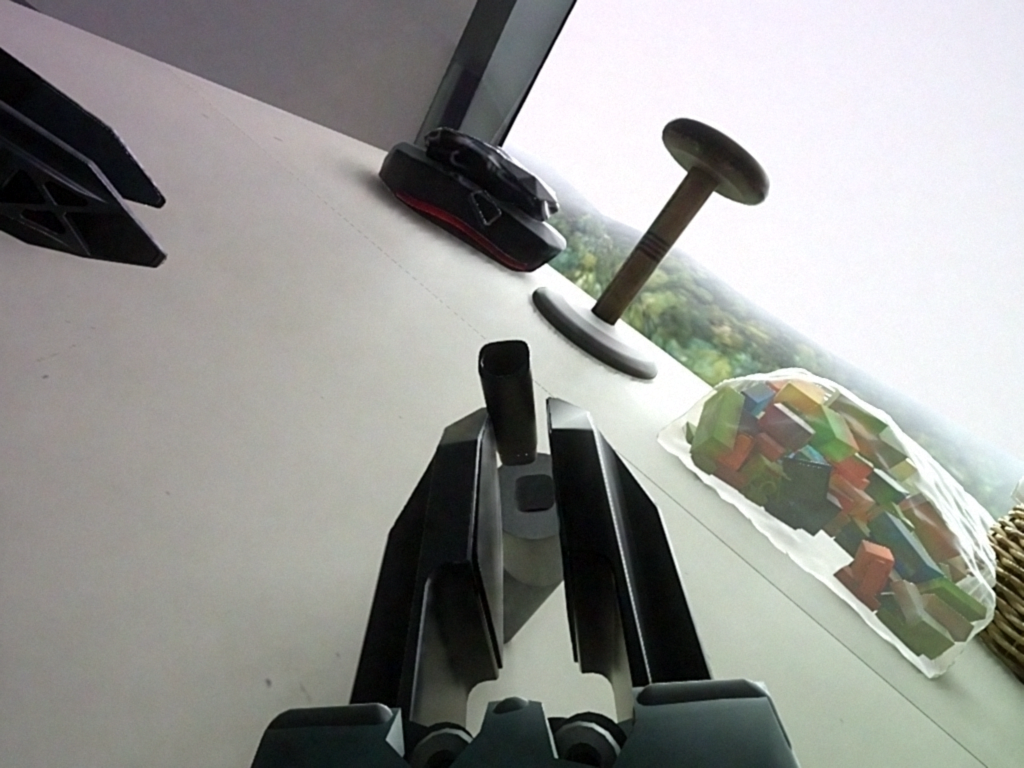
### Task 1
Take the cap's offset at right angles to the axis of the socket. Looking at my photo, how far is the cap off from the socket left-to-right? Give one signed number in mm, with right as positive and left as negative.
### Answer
-2.9 mm
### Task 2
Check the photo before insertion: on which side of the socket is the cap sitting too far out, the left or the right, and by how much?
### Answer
The left, 2.9 mm
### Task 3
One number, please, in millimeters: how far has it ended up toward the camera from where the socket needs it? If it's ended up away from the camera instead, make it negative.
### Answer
-2.7 mm
